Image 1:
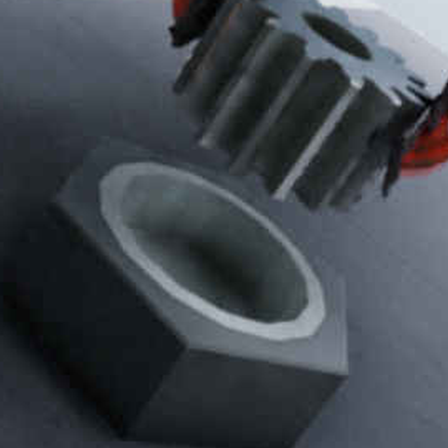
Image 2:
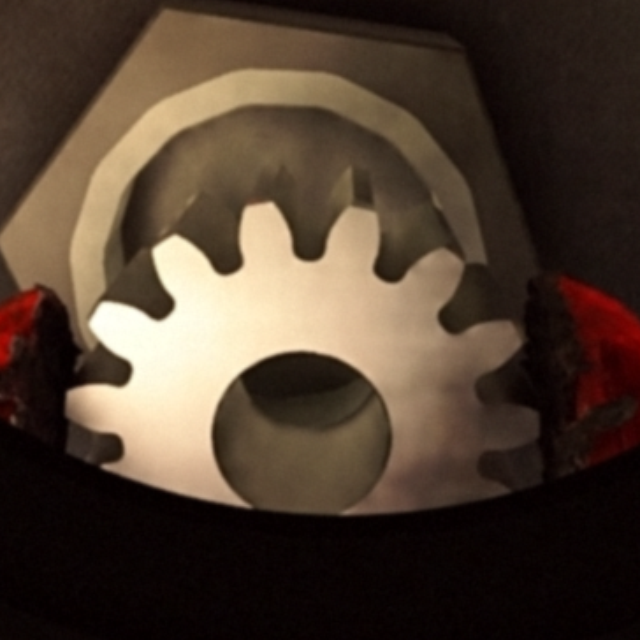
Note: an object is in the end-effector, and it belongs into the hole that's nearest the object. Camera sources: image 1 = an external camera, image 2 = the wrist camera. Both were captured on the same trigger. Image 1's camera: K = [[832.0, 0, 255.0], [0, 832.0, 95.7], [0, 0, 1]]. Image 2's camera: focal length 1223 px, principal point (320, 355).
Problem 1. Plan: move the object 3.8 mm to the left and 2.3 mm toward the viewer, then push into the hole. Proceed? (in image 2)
Not yet. Swing the object's rear end 4 deg away from the viewer, pivoting on its leading end. Then make that move, and push it straight in.
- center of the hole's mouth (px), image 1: (216, 243)
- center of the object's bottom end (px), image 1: (266, 140)
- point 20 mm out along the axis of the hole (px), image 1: (269, 163)
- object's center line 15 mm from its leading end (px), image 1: (307, 79)
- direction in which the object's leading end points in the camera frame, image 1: [-0.51, 0.79, 0.34]
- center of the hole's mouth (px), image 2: (278, 279)
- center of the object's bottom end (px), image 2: (308, 359)
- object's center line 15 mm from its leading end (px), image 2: (304, 402)
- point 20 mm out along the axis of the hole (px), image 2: (274, 330)
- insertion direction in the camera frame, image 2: [-0.01, -0.33, 0.94]
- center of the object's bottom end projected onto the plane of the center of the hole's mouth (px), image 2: (308, 299)
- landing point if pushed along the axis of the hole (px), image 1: (208, 228)
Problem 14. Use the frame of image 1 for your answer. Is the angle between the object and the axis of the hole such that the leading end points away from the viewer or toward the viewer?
away
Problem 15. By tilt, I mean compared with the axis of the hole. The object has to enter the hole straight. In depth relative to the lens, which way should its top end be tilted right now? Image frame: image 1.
Away from the lens
